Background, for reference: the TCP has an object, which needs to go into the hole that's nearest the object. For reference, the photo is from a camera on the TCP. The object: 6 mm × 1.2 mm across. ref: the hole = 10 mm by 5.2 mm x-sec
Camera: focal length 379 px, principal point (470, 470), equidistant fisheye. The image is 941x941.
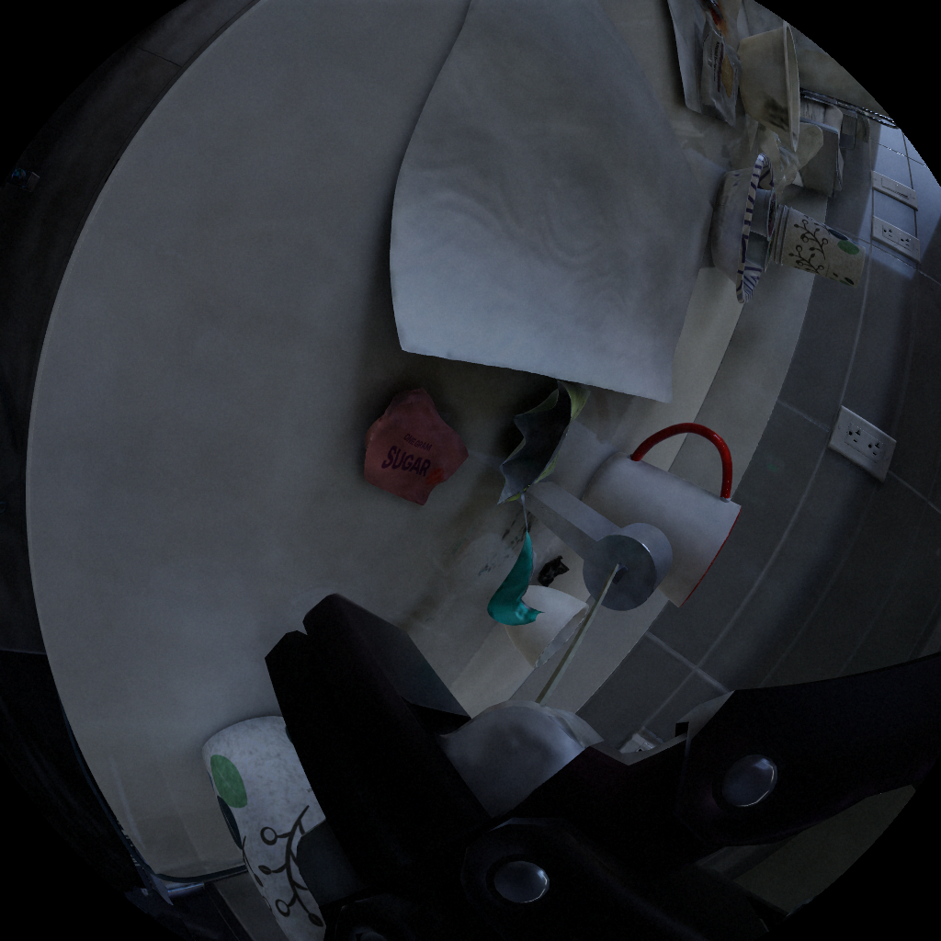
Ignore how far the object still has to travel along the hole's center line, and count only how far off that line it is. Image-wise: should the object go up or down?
Down
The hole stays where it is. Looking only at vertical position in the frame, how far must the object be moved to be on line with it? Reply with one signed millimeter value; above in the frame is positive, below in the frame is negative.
-3 mm
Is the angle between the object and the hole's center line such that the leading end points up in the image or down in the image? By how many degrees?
Up, 1 degree
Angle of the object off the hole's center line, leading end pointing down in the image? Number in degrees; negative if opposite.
-1
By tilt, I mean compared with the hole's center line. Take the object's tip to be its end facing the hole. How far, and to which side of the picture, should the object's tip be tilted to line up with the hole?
12° to the right
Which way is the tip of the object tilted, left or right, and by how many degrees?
Left, 12 degrees
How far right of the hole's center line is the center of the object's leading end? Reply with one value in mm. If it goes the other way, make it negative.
-1
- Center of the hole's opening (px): (618, 573)
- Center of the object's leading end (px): (615, 568)
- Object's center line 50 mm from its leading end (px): (594, 608)
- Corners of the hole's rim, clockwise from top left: (619, 561), (628, 568), (616, 585), (608, 578)
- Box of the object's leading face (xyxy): [610, 562, 619, 574]
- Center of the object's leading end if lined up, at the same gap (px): (617, 574)
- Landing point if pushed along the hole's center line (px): (616, 567)
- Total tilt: 12 degrees
